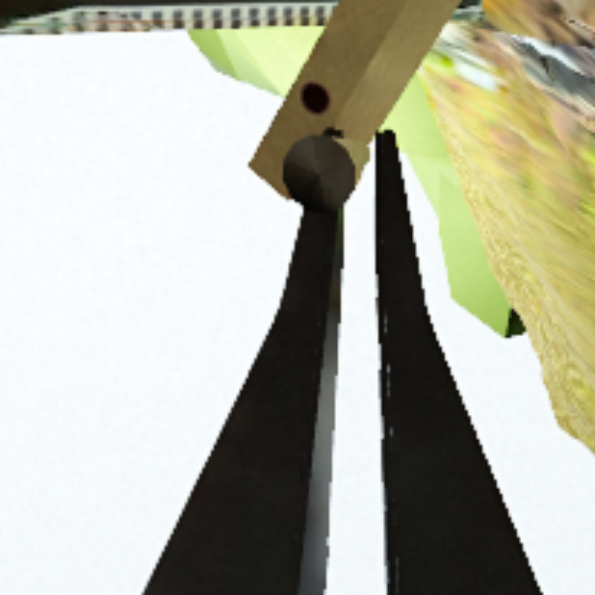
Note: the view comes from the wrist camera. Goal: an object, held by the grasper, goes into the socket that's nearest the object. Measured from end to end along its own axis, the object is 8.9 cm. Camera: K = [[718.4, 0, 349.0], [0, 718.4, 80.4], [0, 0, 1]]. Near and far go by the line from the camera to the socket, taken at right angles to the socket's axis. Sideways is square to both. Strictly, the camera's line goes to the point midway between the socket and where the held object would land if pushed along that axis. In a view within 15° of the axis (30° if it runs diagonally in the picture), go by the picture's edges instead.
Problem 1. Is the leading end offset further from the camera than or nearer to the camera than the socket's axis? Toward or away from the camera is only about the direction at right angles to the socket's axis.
Nearer
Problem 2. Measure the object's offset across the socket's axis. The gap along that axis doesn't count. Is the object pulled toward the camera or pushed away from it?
pulled
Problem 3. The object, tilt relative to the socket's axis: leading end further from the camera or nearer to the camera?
Further
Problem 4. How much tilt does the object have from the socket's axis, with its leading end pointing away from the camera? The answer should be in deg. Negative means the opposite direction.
28
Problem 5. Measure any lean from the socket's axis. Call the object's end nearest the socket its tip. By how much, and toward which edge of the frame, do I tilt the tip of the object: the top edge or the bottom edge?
3° toward the top edge
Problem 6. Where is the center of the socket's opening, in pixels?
x=315, y=98
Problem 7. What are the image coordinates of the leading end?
x=357, y=154
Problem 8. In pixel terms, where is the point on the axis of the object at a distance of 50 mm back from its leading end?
x=344, y=160
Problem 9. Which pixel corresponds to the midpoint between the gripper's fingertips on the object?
x=361, y=141
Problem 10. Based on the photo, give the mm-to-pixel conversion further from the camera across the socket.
3.9
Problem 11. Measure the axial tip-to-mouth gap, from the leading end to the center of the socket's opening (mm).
11.2 mm
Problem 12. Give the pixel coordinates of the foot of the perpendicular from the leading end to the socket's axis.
x=288, y=107
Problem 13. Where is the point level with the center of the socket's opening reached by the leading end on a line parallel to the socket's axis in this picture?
x=380, y=141
